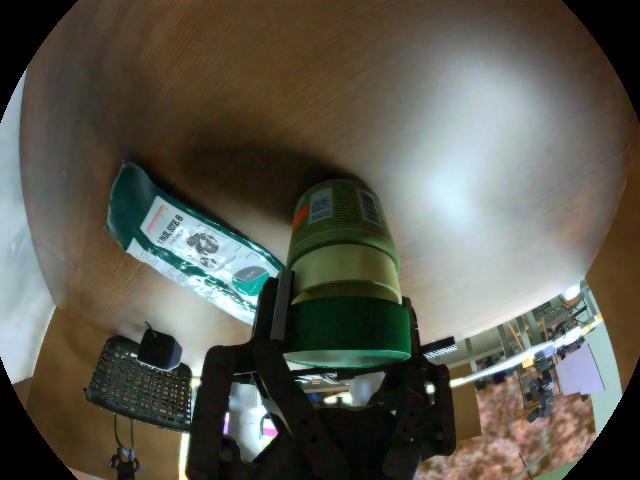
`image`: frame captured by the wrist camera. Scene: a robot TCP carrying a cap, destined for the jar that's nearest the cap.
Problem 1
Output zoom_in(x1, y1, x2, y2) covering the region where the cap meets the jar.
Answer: zoom_in(240, 260, 430, 450)
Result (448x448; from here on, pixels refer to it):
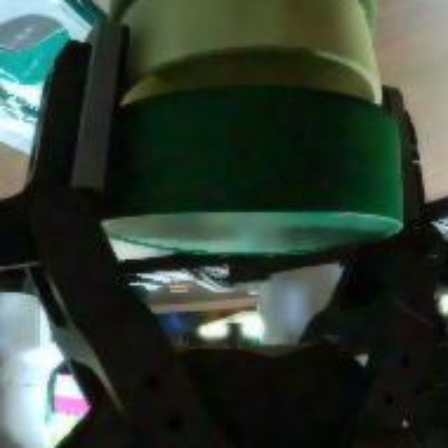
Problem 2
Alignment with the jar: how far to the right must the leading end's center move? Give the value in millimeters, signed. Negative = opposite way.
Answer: 0.2
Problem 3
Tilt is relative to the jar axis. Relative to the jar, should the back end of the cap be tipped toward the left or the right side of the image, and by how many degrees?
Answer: Toward the right side, 3 degrees
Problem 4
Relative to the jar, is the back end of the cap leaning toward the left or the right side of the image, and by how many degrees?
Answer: Toward the left side, 3 degrees
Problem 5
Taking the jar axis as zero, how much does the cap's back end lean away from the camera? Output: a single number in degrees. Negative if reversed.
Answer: 5
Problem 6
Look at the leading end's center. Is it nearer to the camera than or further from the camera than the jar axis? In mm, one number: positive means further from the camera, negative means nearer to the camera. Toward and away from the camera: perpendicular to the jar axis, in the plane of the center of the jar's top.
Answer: 4.1
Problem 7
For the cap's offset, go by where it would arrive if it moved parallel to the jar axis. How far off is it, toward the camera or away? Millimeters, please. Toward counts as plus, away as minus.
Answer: -4.1 mm
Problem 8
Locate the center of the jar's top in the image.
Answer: (248, 118)
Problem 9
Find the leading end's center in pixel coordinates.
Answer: (248, 143)
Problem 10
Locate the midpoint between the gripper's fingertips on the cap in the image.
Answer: (248, 72)
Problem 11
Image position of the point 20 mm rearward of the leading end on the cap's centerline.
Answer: (247, 228)
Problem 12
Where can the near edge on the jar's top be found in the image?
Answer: (244, 45)
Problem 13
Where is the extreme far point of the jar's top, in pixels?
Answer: (250, 166)
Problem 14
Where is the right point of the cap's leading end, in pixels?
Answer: (394, 137)
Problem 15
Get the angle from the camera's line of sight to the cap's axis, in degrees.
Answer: 72°
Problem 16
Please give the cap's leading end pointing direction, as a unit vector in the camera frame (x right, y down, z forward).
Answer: [0.05, -0.79, 0.61]
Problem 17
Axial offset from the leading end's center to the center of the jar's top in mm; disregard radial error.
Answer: 4.5 mm
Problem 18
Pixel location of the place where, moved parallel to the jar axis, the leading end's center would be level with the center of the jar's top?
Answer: (247, 126)
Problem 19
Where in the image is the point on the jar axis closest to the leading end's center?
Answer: (249, 136)
